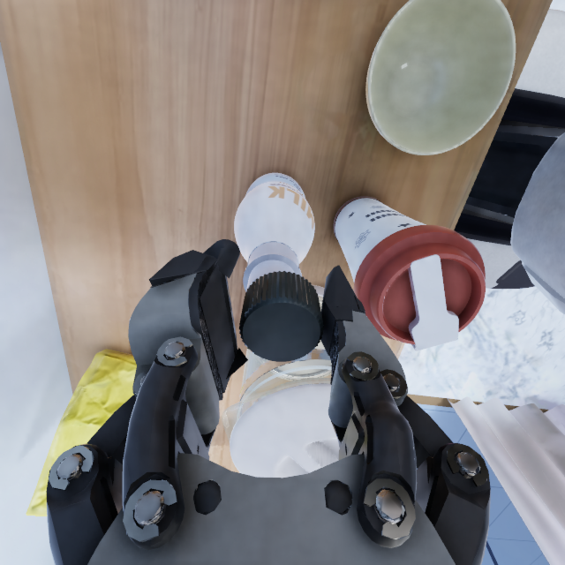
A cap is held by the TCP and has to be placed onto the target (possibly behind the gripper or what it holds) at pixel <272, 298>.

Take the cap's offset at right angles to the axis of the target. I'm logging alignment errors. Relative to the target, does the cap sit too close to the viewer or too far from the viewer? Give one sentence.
It sits too close to the viewer.
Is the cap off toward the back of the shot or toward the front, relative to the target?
Toward the front
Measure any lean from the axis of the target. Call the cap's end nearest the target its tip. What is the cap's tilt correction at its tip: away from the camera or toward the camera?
The tip needs 5° away from the camera.
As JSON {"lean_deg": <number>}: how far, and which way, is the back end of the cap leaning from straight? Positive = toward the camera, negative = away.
{"lean_deg": -5}
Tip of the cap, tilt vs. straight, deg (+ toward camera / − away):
5°
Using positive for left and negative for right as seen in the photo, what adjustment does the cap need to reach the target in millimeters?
+4 mm
